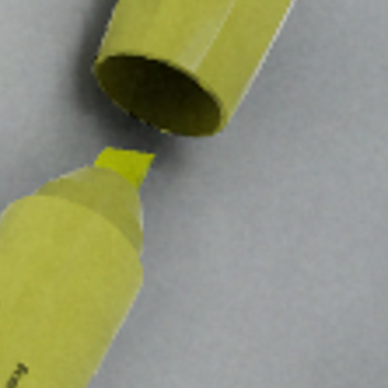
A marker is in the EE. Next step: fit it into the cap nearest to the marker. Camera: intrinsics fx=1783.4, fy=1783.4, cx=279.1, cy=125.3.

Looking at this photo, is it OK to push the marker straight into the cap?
No. Tilt the marker's back end 3° right and 14° away from the camera, pivoting on its leading end. Then push it straight in.
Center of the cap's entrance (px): [159, 95]
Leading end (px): [138, 150]
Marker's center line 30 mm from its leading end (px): [14, 358]
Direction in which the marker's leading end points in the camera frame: [0.34, -0.65, 0.67]
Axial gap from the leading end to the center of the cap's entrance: 7.2 mm
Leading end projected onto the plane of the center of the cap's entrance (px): [164, 96]
